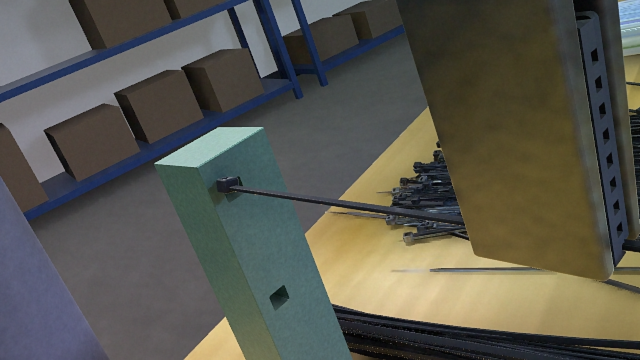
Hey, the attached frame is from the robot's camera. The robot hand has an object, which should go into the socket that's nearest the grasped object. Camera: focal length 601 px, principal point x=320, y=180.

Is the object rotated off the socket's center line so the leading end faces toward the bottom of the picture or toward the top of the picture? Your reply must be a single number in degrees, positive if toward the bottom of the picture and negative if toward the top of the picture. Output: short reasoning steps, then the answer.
Leading end at x=222, y=184
50 mm back along its center line: x=339, y=200
If it were straight, that would be at x=341, y=197
The difference has a component of 2.8 px toward the bottom of the picture
At about 4.21 px/mm, that's 2.8 / 4.21 = 0.7 mm
Its tail end leans asin(0.7 / 50) = 1° that way, so its leading end points toward the top of the picture
Answer: -1

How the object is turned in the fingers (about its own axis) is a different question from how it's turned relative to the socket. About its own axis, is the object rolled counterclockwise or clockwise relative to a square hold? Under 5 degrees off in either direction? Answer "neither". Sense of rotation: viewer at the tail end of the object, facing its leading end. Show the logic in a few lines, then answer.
Across its leading end, its midline runs from x=221, y=177 to x=223, y=190
Square in the fingers, that would run from x=220, y=178 to x=225, y=189
So it's rolled about 17° clockwise
Answer: Clockwise

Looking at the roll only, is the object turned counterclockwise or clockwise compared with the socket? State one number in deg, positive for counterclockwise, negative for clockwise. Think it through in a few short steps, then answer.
Across its leading end, its midline runs from x=221, y=177 to x=223, y=190
Matched to the socket, that would run from x=220, y=178 to x=225, y=189
So it's rolled about 17° clockwise
Answer: -17

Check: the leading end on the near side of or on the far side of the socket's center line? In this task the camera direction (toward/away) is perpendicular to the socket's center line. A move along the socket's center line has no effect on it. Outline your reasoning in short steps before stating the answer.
Leading end at x=222, y=184, socket at x=233, y=189
Gap along the axis ≈ 0.5 mm
Pushed straight in, it lands at x=221, y=184
Its miss has a component of 12.5 px to the near side
Scale that way ≈ 2.76 px/mm
Offset = 12.5 / 2.76 = 4.5 mm
Answer: Near side

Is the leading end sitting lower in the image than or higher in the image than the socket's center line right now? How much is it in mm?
Higher, 1.2 mm

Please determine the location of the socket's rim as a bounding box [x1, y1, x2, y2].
[221, 175, 245, 203]

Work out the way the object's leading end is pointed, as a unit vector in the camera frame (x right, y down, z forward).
[-0.67, -0.07, 0.74]

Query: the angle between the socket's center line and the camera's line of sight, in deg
35 degrees

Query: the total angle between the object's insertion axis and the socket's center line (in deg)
1 degree
